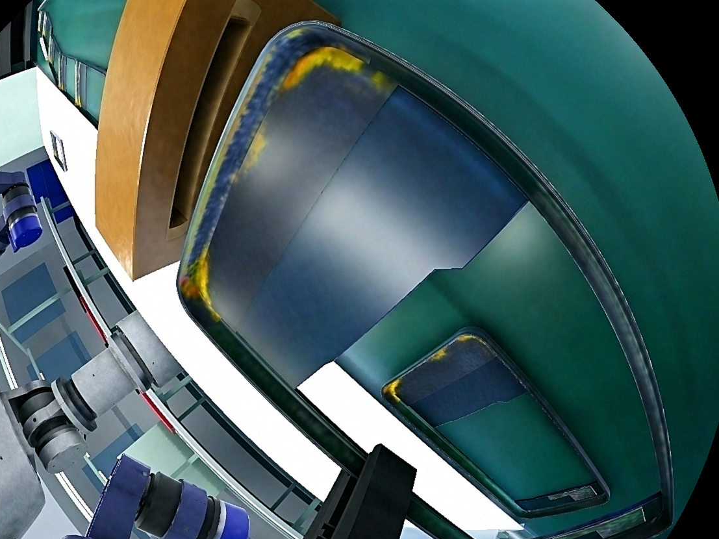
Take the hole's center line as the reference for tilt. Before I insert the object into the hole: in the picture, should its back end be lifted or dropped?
Lifted

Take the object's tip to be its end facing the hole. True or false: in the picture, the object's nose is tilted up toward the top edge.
True

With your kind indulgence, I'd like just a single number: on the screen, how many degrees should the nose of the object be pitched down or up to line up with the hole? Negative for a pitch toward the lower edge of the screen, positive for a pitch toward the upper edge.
-3°

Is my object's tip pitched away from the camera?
No.

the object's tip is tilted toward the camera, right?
yes

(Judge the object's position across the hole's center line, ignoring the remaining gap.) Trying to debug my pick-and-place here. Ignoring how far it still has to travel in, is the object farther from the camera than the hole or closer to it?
Closer

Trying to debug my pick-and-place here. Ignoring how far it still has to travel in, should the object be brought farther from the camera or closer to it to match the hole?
Farther
